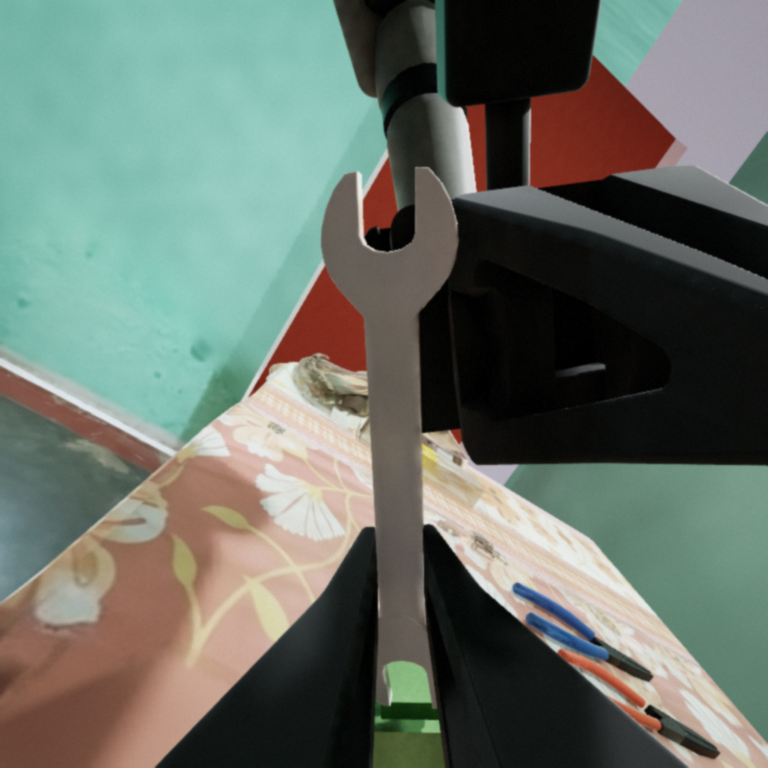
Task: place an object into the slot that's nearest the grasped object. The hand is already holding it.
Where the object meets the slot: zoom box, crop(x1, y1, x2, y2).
crop(230, 318, 680, 768)
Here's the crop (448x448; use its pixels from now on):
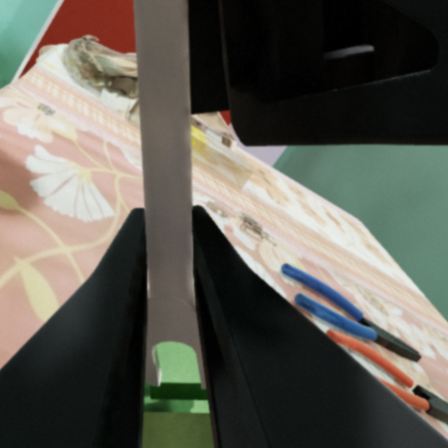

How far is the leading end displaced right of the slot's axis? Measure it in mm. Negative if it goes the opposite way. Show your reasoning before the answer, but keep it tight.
Leading end at (175, 382), slot at (202, 391)
Gap along the axis ≈ 2.2 mm
Pushed straight in, it lands at (175, 389)
Its miss has a component of 26.9 px left
Scale that way ≈ 3.5 px/mm
Offset = 26.9 / 3.5 = 7.7 mm
Answer: -7.7

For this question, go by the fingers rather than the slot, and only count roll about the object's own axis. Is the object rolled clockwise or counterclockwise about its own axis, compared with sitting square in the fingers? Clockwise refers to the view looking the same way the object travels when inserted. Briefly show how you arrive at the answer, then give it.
Across its leading end, its midline runs from (146, 378) to (204, 386)
Square in the fingers, that would run from (146, 383) to (204, 381)
So it's rolled about 11° clockwise
Answer: Clockwise

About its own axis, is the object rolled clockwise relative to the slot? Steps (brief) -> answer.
Across its leading end, its midline runs from (146, 378) to (204, 386)
Matched to the slot, that would run from (146, 383) to (204, 381)
So it's rolled about 10° clockwise
Answer: Yes

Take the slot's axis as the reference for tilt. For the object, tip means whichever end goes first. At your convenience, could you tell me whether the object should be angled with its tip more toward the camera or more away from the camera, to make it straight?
Toward

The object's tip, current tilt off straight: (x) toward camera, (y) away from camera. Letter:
y
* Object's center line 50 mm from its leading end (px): (167, 230)
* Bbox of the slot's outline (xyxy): [150, 382, 256, 400]
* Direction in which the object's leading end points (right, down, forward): [0.05, 0.97, 0.24]
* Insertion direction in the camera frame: [-0.01, 0.99, 0.15]
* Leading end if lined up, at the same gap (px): (202, 384)
